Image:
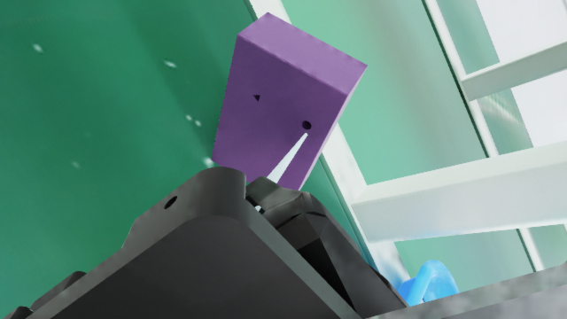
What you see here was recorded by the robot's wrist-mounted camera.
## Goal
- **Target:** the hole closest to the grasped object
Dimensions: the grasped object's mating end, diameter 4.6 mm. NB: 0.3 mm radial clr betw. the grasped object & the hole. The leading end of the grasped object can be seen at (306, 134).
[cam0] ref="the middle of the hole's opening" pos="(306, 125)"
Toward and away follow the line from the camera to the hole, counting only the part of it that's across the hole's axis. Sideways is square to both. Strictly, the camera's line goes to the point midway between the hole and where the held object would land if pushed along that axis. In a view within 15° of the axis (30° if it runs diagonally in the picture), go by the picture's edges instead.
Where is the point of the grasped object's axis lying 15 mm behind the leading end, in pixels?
(289, 157)

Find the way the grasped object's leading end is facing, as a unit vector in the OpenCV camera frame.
[0.54, -0.72, 0.45]

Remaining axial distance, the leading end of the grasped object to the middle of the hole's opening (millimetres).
10.3 mm

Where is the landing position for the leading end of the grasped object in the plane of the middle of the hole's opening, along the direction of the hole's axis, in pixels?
(314, 122)

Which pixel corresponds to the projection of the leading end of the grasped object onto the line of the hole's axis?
(297, 137)

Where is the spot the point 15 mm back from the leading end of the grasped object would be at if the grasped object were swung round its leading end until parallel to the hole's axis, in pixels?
(292, 153)

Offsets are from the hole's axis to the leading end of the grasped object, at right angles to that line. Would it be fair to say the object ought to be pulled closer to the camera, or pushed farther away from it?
pushed

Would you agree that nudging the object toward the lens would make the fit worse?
Yes

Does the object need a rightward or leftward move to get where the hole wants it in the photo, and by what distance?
Leftward, 2.4 mm

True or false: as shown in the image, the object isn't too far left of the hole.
True

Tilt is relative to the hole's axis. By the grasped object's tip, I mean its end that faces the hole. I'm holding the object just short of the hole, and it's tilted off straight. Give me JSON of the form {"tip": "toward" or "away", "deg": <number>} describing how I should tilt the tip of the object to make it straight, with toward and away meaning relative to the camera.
{"tip": "away", "deg": 16}

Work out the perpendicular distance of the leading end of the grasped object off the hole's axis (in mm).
5.2
